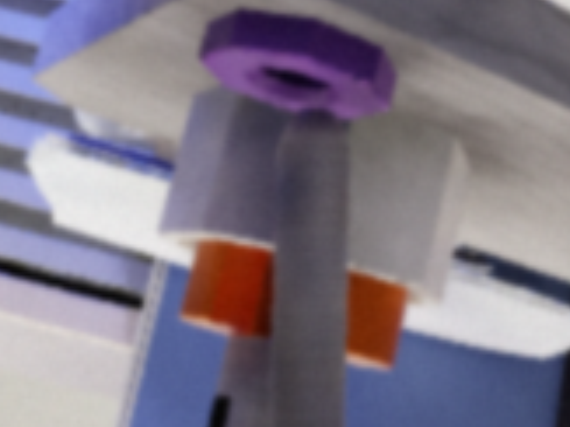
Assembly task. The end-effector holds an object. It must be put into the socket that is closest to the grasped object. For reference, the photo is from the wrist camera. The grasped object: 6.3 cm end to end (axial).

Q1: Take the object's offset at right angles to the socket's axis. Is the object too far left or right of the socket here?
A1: right

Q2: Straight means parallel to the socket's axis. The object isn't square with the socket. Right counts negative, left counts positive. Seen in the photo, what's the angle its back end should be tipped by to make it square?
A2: 12°
